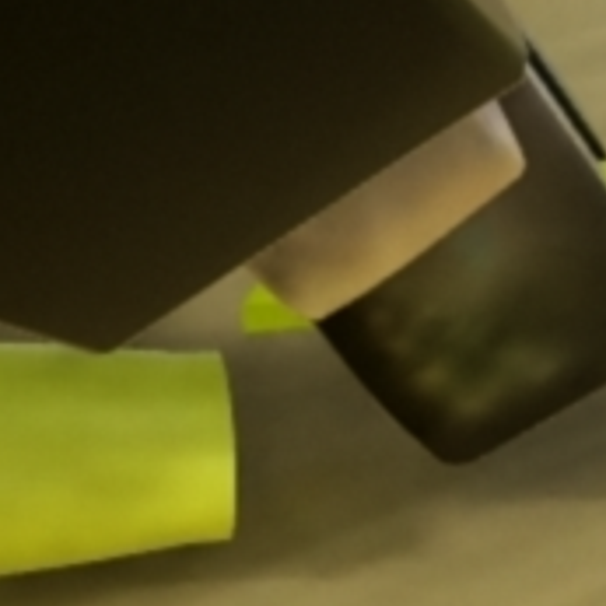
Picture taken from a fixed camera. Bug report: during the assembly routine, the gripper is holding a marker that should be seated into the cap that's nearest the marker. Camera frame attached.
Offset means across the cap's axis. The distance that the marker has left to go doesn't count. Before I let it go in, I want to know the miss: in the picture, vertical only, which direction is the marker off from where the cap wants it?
Up

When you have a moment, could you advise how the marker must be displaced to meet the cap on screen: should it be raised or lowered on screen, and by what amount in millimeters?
Lowered, 10 mm
